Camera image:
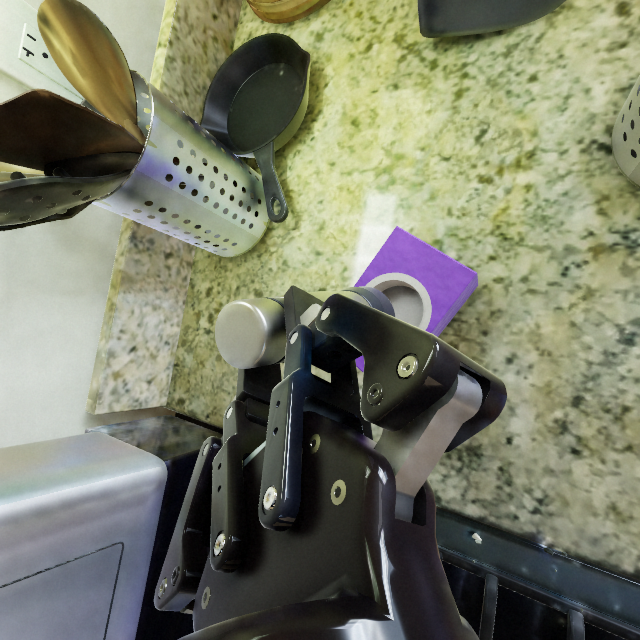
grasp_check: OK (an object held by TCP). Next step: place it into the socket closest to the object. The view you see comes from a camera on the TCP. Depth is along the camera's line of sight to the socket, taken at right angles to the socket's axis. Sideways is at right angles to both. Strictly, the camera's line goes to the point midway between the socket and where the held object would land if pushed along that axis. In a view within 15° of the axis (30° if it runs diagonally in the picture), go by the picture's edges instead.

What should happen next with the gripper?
Tilt the object's rear end 10.4 degrees toward the top of the picture, pivoting on its leading end. Shift the object 16.4 mm toward the top of the picture and 4.1 mm nearer to the camera. Then push it straight in.
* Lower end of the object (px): [364, 319]
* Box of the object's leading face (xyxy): [335, 286, 396, 351]
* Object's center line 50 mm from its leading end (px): [334, 323]
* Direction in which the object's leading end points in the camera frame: [0.50, -0.05, 0.86]
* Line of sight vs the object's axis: 22.9 degrees
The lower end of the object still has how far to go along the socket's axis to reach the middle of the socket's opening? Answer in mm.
Unclear from this far: probably 18 to 50 mm. A closer look would settle it.
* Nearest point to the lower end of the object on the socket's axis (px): [377, 302]
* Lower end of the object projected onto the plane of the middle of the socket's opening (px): [379, 325]
